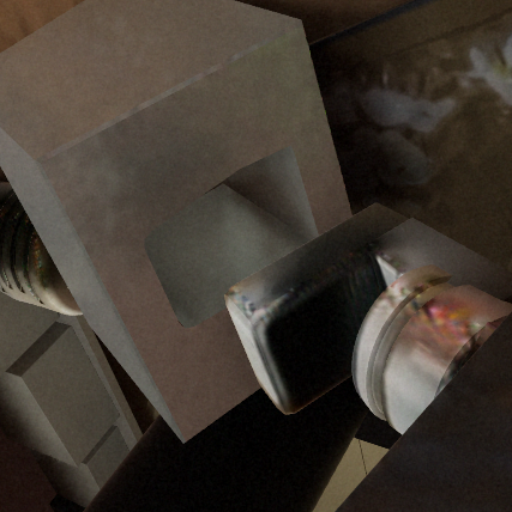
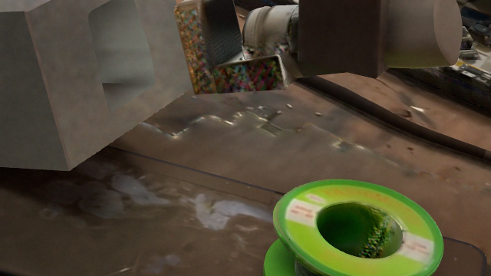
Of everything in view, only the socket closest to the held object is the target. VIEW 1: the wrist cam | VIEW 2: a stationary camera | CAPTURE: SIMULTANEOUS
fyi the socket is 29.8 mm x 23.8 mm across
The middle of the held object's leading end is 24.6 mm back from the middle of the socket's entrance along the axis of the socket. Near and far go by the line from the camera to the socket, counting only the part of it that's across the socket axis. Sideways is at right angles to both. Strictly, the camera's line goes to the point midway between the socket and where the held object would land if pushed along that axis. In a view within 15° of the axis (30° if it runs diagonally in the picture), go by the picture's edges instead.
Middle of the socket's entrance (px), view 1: (237, 240)
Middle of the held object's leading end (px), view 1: (313, 293)
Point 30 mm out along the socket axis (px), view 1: (347, 321)
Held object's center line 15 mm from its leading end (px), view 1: (375, 339)
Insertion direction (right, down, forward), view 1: [-0.56, -0.35, 0.75]
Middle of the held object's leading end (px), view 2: (195, 41)
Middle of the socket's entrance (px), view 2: (122, 50)
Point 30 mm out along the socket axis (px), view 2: (205, 49)
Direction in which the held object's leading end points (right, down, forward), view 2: [-0.85, 0.05, 0.52]
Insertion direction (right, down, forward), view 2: [-0.82, -0.03, 0.57]
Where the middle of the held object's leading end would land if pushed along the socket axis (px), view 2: (127, 42)
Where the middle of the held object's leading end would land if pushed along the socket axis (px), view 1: (226, 229)
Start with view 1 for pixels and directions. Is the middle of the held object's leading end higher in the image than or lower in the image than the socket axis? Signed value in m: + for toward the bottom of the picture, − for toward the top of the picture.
-0.0003
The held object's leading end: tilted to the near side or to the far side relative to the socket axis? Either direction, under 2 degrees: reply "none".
Far side
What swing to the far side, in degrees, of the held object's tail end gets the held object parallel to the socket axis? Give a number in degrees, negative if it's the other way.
+6
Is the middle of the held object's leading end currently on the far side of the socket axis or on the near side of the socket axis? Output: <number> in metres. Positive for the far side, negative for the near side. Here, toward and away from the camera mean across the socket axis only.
-0.0033
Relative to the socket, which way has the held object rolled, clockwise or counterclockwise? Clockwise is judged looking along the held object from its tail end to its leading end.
Clockwise
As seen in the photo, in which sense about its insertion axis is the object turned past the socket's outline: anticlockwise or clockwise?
clockwise
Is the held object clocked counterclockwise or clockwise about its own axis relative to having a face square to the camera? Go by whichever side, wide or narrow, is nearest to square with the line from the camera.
Clockwise
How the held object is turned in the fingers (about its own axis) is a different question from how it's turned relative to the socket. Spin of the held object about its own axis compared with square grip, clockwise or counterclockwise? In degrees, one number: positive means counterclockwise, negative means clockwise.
-1
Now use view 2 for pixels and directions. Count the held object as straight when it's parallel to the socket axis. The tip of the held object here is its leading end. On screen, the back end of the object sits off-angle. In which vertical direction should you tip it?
Down
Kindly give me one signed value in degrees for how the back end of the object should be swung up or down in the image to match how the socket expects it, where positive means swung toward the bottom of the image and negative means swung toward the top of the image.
+4°
